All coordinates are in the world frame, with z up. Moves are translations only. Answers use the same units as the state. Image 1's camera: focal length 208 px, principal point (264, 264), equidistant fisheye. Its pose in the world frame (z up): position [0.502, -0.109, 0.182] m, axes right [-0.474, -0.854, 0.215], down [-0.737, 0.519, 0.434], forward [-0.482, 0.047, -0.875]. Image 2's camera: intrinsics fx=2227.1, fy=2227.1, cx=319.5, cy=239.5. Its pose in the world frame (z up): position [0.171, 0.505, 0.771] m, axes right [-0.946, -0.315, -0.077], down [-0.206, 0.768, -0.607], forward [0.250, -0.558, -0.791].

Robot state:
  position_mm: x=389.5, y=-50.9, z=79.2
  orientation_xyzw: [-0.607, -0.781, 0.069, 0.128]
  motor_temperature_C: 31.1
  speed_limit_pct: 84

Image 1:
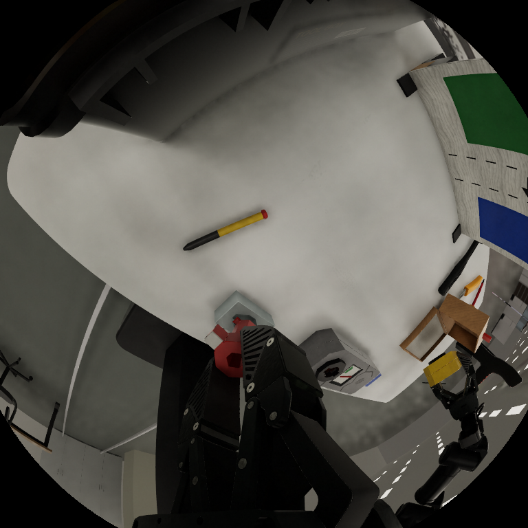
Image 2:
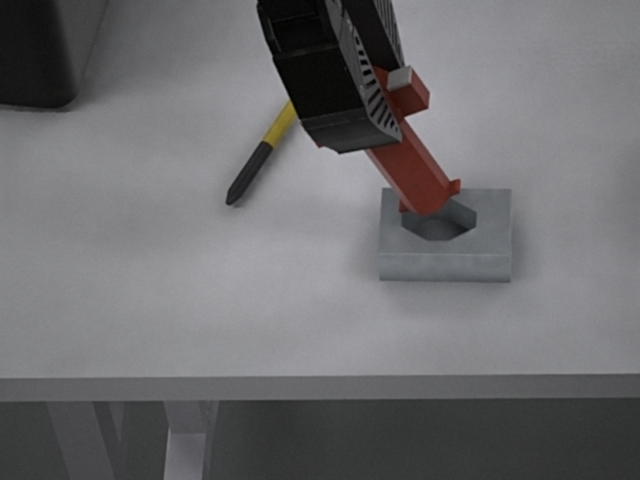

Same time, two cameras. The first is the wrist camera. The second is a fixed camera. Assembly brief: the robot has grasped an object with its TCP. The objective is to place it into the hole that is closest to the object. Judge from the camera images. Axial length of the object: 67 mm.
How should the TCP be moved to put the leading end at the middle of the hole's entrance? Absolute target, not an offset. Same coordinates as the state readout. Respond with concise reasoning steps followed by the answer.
Now at x=389.5, y=-50.9, z=79.2
Move by x=-3.1, y=1.7, z=-10.9
x: 389.5 - 3.1 = 386.4
y: -50.9 + 1.7 = -49.2
z: 79.2 - 10.9 = 68.3
Final answer: x=386.4, y=-49.2, z=68.3

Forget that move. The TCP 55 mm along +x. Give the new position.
x=444.5, y=-50.9, z=79.2
